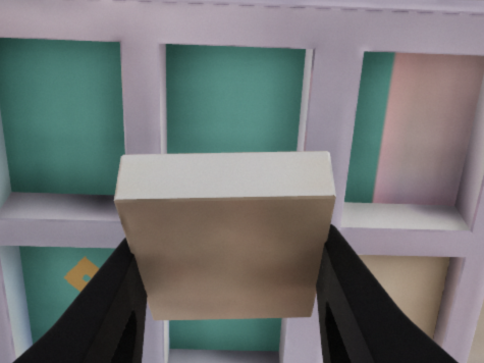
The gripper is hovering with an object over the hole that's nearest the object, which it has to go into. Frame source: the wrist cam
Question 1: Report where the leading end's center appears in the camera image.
[229, 225]

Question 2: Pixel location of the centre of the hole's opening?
[232, 141]

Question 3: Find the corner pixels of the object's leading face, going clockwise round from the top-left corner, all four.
[120, 153], [329, 149], [307, 277], [156, 280]

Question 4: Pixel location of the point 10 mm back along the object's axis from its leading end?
[229, 269]

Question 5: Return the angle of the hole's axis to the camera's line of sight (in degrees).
27°

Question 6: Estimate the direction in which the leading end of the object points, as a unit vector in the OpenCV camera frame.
[-0.02, -0.74, 0.67]

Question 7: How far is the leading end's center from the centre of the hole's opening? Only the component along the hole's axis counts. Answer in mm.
40.9 mm

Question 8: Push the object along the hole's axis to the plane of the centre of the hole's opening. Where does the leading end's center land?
[231, 138]

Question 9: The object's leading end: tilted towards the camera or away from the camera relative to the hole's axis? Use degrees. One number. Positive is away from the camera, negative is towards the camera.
-25

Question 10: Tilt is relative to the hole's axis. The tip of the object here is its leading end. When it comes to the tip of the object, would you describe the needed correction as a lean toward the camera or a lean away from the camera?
Away

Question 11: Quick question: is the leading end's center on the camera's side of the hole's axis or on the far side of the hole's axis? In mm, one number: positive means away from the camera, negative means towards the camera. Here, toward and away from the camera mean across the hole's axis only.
-1.2

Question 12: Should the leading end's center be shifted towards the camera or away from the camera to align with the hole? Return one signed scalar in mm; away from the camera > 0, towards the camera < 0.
1.2

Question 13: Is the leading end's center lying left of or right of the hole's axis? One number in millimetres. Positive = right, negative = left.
-0.2

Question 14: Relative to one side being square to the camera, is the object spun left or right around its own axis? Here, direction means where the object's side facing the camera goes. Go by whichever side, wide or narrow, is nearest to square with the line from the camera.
left

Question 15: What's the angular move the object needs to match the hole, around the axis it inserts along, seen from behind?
3 degrees clockwise

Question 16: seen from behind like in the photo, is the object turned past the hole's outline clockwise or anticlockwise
anticlockwise
